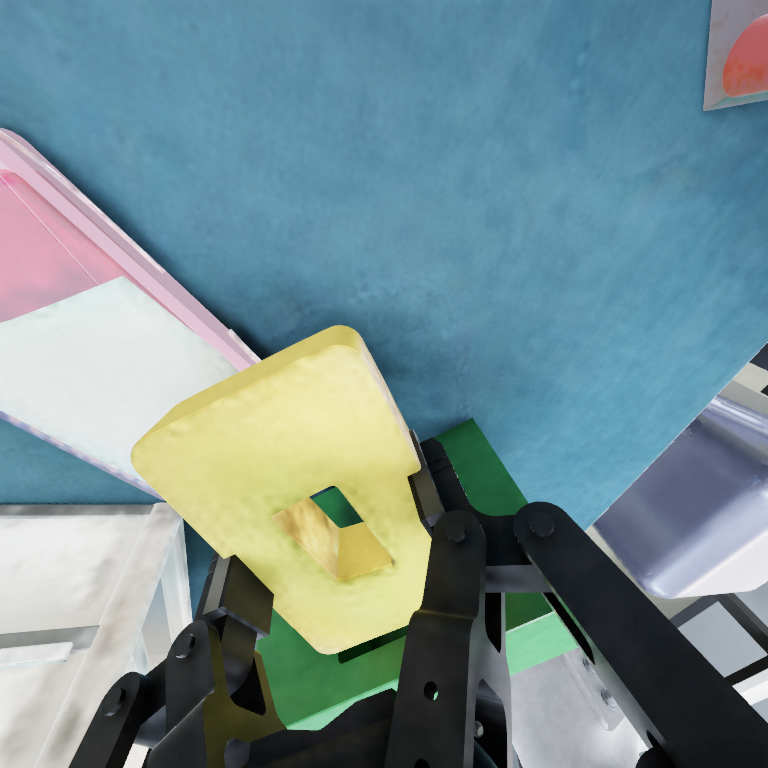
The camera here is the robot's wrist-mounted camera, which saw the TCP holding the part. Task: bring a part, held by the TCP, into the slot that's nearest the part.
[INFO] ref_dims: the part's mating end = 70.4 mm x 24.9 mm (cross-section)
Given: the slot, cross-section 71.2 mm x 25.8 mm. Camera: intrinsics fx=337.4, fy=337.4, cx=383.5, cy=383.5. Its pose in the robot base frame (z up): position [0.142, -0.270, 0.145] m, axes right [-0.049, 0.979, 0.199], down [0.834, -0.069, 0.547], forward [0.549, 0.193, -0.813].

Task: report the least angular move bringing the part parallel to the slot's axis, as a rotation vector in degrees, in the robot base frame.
[-6, 11, 2]
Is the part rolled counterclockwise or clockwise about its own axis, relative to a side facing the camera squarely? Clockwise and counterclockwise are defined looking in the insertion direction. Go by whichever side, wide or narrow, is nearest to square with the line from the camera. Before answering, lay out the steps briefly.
Across its leading end, its midline runs from (336, 624) to (468, 566)
Square to the camera, that would run from (342, 657) to (452, 542)
So it's rolled about 26° clockwise
=> Clockwise
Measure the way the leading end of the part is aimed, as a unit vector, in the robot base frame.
[0.86, 0.45, 0.21]
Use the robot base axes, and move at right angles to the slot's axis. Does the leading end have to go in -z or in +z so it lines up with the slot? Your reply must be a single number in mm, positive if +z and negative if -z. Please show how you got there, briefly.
Move right ≈ -2.2 mm, along [-0.48, 0.85, 0.22]
Move down in the image ≈ -2.5 mm, along [0.11, -0.19, 0.98]
z: -2.2 × 0.22 + -2.5 × 0.98 = -2.9 mm
=> -2.9
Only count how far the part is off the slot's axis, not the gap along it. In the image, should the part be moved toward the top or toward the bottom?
Top
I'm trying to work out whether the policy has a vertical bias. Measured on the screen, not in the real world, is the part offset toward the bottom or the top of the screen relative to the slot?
Bottom
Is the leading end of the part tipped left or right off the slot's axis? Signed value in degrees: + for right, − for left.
+1
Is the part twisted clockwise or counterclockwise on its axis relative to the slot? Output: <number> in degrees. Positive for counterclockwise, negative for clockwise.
0
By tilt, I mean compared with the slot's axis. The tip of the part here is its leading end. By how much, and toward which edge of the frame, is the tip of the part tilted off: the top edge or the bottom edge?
12° toward the bottom edge
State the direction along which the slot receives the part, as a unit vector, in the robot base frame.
[0.87, 0.49, 0.00]
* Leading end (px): (401, 596)
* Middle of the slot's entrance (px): (406, 598)
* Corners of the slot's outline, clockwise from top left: (334, 599), (467, 537), (493, 596), (338, 665)
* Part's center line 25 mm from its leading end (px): (374, 559)
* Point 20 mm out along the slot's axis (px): (386, 582)
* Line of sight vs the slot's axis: 29 degrees
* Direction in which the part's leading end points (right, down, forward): [0.45, 0.81, 0.39]
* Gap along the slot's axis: 10.1 mm
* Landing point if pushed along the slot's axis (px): (410, 604)
